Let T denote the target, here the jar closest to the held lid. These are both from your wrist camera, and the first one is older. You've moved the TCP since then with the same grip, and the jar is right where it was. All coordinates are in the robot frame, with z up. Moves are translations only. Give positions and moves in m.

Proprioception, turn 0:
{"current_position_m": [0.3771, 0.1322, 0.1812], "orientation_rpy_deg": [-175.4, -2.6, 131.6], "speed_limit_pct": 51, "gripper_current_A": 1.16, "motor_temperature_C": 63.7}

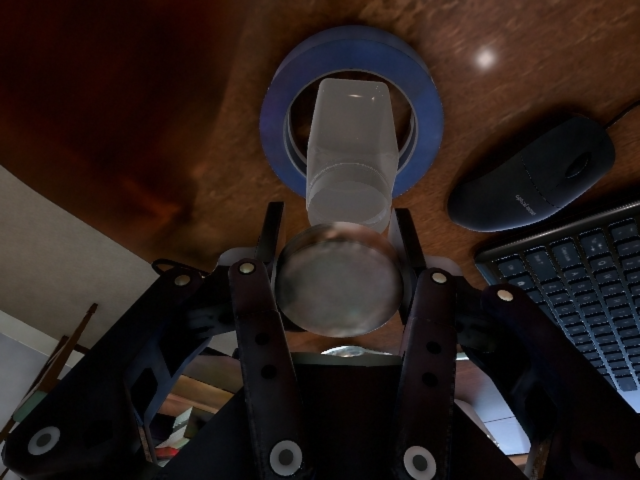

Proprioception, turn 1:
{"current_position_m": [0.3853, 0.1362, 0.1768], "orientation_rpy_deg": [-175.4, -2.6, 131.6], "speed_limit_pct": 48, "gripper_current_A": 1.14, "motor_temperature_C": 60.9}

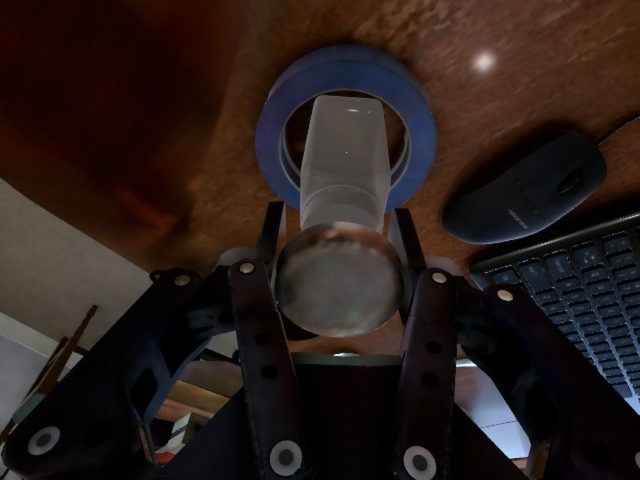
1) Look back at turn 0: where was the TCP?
[0.3771, 0.1322, 0.1812]
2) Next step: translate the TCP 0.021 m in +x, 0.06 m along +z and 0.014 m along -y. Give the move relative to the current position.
[0.0210, -0.0140, 0.0600]
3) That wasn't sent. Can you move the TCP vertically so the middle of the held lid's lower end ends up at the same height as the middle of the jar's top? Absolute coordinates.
[0.3853, 0.1362, 0.1446]
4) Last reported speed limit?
48%
